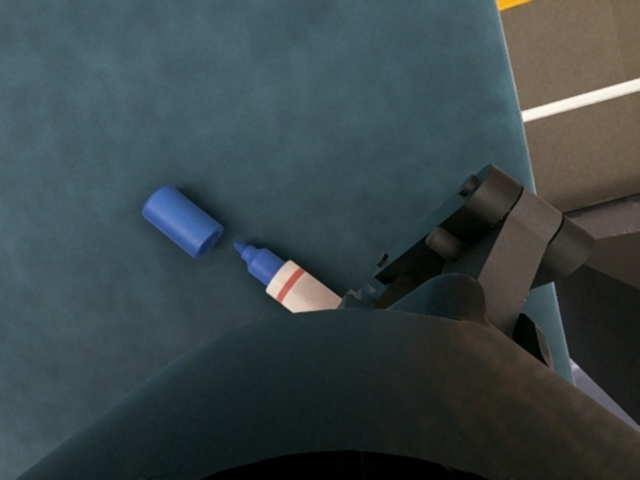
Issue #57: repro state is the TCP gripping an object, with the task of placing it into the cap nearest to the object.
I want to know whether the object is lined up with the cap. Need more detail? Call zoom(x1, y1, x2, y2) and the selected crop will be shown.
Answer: zoom(170, 180, 290, 300)
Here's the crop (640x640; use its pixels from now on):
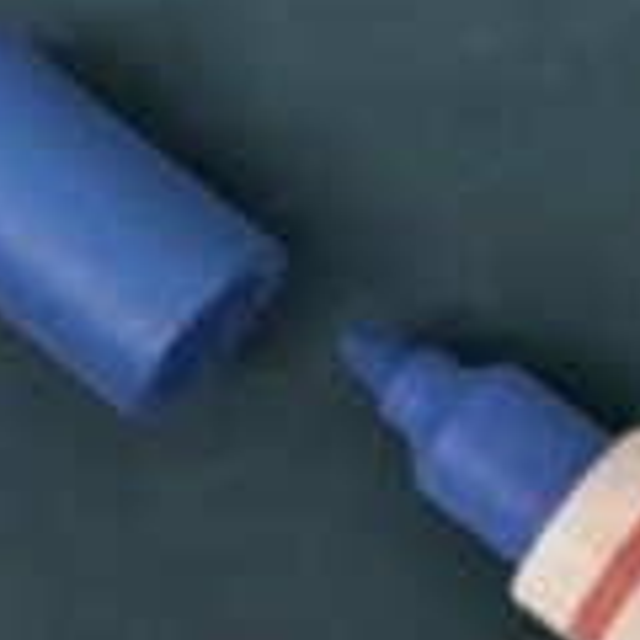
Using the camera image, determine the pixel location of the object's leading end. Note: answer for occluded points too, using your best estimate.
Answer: [346, 333]
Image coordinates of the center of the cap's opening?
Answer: [211, 336]
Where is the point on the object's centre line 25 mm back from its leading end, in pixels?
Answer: [572, 507]
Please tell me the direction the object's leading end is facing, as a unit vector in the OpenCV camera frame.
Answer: [-0.80, -0.59, 0.13]
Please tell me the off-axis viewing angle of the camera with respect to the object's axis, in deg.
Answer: 73 degrees
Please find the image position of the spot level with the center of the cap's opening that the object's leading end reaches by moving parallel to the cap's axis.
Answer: [271, 273]
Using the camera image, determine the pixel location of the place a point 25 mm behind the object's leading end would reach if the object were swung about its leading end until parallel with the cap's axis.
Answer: [570, 515]
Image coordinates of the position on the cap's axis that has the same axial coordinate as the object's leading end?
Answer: [287, 397]
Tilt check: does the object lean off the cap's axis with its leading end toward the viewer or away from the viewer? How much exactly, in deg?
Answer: Away, 7 degrees
